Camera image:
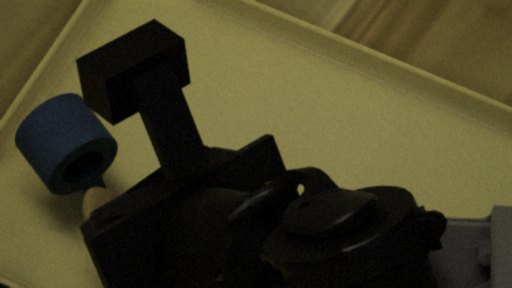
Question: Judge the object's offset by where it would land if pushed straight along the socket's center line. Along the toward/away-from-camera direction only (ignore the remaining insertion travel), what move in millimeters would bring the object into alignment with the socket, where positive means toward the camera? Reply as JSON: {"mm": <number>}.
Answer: {"mm": 2}

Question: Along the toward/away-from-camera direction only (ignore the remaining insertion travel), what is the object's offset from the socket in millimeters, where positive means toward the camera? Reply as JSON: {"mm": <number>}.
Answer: {"mm": -2}

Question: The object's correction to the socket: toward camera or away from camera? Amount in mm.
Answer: Toward camera, 2 mm.

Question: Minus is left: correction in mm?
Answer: 4 mm

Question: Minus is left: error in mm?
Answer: -4 mm

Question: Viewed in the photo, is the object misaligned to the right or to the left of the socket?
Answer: Left

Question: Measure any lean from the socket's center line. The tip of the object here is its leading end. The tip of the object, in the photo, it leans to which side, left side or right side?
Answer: right

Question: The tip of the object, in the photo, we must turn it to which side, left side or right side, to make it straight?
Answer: left

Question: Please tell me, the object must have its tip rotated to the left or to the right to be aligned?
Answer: To the left.
